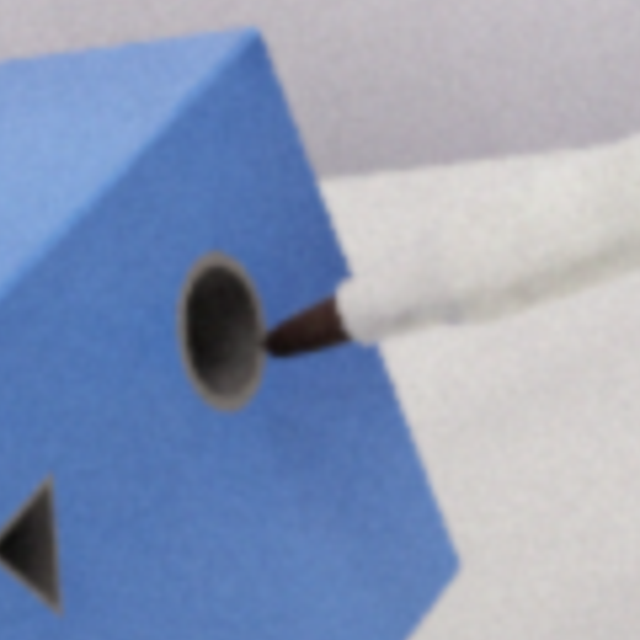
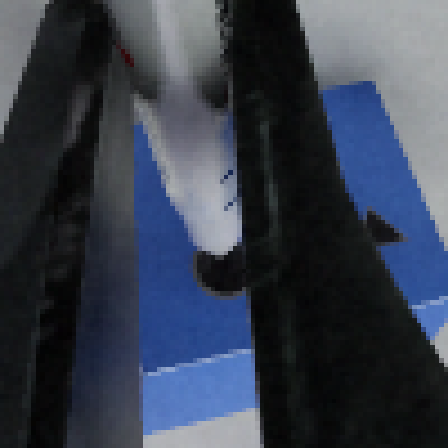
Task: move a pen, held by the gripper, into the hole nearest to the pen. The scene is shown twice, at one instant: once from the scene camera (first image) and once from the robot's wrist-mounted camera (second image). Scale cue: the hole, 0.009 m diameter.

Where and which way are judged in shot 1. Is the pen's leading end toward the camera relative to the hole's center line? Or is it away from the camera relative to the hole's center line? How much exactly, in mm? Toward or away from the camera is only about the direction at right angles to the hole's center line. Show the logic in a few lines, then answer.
Shot 1: leading end at (265, 347), hole at (222, 332)
Shot 2: leading end at (221, 252), hole at (224, 268)
Let g be the gap along the axis, d the offset away from shot 1's camera, and s the offset downward in shot 1
s ≈ 1.3 mm
In shot 1 it looks 2.7 mm out along the axis: 0.84 g + 0.54 d = 2.7
In shot 2 it looks -1.1 mm across the axis (right is positive): -1.0 d - 0.06 s = -1.1
Solving: g = 2.6 mm, d = 1.0 mm
Final answer: 1.0 mm away
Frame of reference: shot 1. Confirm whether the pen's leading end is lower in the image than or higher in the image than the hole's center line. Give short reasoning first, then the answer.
Leading end at (265, 347), hole at (222, 332)
Gap along the axis ≈ 2.6 mm
Pushed straight in, it lands at (233, 351)
Its miss has a component of 19.9 px down in the image
Scale that way ≈ 14.87 px/mm
Offset = 19.9 / 14.87 = 1.3 mm
Final answer: lower
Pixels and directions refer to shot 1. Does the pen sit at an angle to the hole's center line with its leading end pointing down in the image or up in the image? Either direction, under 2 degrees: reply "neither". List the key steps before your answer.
Leading end at (265, 347)
20 mm back along its center line: (524, 248)
If it were straight, that would be at (524, 321)
The difference has a component of 72.1 px up in the image
At about 15.27 px/mm, that's 72.1 / 15.27 = 4.7 mm
Its back end leans asin(4.7 / 20) = 14° that way, so its leading end points down in the image
Final answer: down
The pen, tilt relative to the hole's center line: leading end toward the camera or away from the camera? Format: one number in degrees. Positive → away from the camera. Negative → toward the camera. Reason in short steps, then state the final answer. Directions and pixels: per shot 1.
If it were straight, the pen would be seen about 57° from end-on
It's seen about 65° from end-on
Its back end leans 65 - 57 = 8° away from the camera, so its leading end points toward the camera
Final answer: -8
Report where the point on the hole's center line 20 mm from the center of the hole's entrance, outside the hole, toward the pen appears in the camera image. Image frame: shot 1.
(479, 305)
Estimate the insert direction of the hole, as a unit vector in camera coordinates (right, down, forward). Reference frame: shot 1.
[-0.89, 0.10, 0.45]
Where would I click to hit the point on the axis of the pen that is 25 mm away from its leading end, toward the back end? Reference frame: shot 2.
(211, 210)
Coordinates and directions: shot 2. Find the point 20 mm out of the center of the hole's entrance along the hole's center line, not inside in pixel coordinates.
(239, 210)
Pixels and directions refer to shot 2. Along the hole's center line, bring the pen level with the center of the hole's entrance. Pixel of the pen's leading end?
(219, 259)
